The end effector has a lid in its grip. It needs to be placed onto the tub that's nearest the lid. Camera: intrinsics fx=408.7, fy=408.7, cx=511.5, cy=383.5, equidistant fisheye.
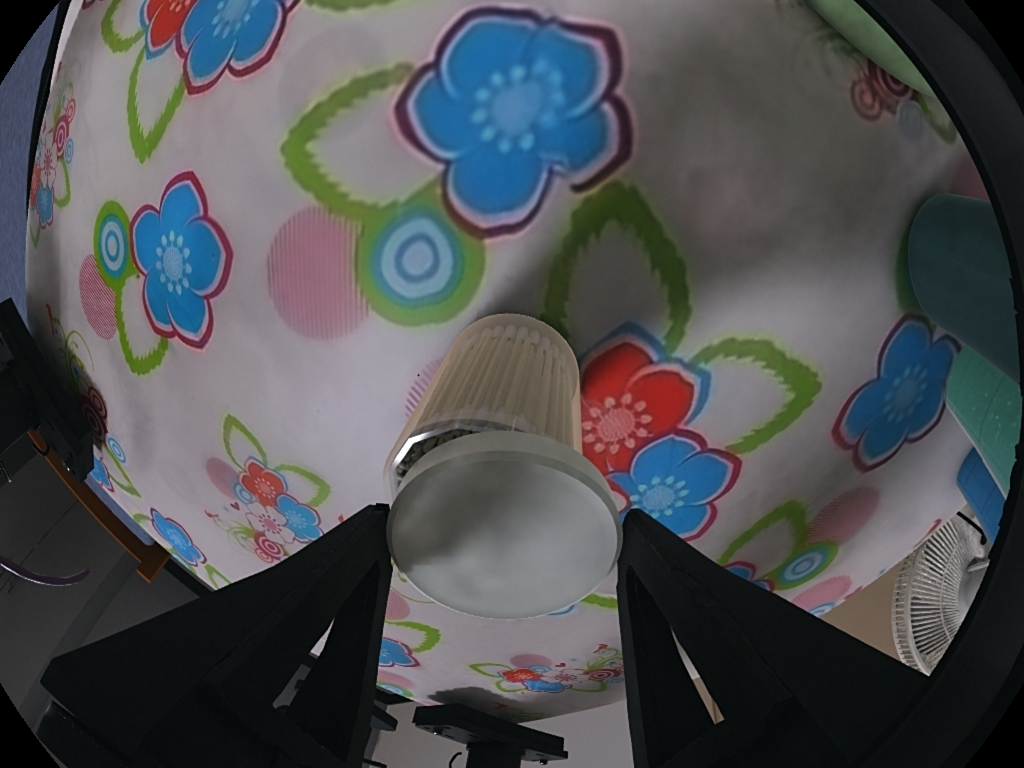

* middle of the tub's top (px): [480, 504]
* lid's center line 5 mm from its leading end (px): [505, 542]
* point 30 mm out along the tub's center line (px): [455, 602]
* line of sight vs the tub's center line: 47 degrees
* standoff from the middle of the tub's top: 7 mm
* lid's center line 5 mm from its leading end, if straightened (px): [502, 543]
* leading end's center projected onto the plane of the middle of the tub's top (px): [508, 508]
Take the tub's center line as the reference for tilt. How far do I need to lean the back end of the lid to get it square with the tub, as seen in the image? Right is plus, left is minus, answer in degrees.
-6°
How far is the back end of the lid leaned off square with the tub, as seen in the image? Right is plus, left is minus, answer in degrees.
6°
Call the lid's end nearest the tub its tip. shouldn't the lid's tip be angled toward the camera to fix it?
yes
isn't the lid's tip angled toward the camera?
no
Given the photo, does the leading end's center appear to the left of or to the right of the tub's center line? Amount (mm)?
right, 7 mm
